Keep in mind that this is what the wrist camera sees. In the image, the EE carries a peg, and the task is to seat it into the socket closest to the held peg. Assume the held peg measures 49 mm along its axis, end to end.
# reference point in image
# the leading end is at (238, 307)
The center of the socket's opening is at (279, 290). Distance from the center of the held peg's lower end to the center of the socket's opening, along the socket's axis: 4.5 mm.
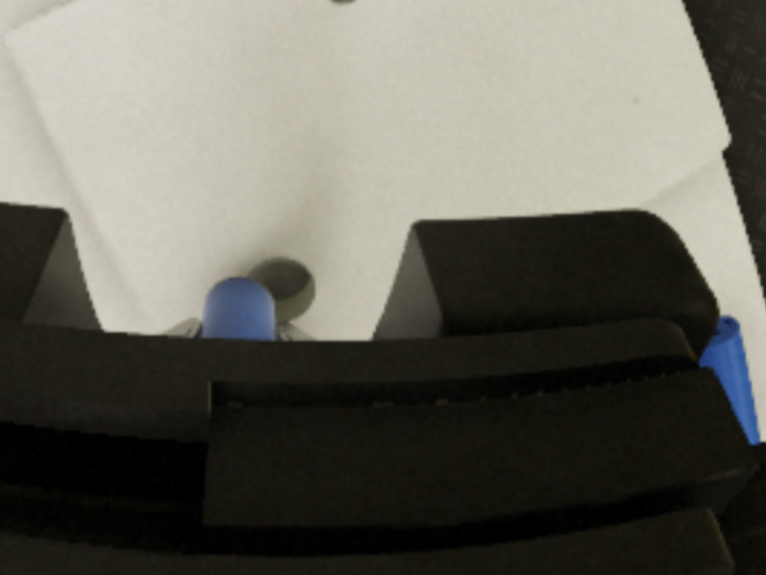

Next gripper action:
Move the peg 9.3 mm right and 2.5 mm towards the camera. Then push it straight in.
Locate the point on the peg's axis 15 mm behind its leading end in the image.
(237, 334)
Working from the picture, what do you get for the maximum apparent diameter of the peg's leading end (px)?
70 px
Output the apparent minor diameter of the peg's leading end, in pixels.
62 px
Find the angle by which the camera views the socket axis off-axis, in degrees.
23°
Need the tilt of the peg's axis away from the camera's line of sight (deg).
23°
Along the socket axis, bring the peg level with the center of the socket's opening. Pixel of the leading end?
(239, 300)
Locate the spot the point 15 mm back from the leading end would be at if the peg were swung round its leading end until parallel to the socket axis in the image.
(236, 335)
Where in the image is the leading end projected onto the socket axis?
(279, 297)
